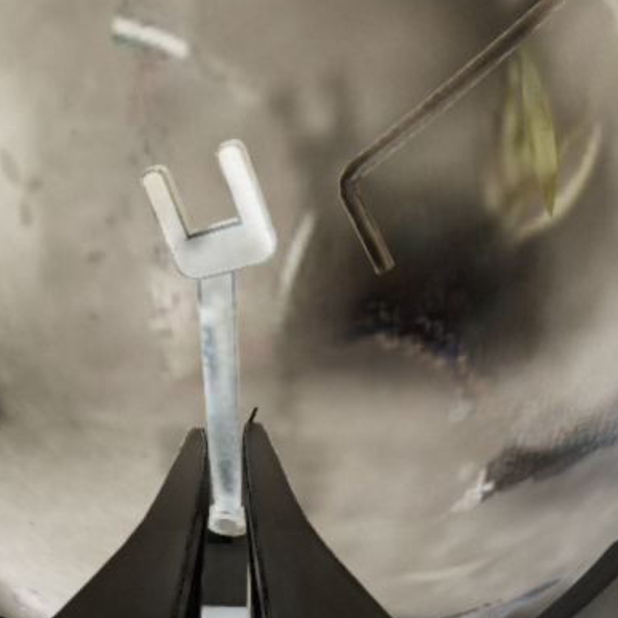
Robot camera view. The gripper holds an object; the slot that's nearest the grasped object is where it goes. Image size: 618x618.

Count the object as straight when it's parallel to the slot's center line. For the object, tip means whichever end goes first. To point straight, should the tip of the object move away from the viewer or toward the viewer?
away

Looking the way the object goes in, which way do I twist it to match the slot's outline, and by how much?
Counterclockwise, 7°

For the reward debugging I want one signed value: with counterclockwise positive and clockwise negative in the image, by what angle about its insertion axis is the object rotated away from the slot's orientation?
-7°

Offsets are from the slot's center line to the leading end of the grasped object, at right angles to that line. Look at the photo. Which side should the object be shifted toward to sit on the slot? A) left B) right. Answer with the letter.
A

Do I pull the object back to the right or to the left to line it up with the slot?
left

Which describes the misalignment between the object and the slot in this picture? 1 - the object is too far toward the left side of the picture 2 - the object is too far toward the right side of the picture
2

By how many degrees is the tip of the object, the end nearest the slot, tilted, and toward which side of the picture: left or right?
2° to the left

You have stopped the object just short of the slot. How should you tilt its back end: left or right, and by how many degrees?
Left, 2°

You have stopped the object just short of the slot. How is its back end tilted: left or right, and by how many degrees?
Right, 2°

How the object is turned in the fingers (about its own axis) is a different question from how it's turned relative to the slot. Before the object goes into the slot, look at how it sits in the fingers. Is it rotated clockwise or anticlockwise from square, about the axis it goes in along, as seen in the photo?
It's rotated clockwise from square.

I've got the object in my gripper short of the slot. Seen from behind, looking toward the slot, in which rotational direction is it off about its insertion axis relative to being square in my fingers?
Clockwise

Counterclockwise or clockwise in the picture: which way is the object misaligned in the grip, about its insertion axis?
clockwise
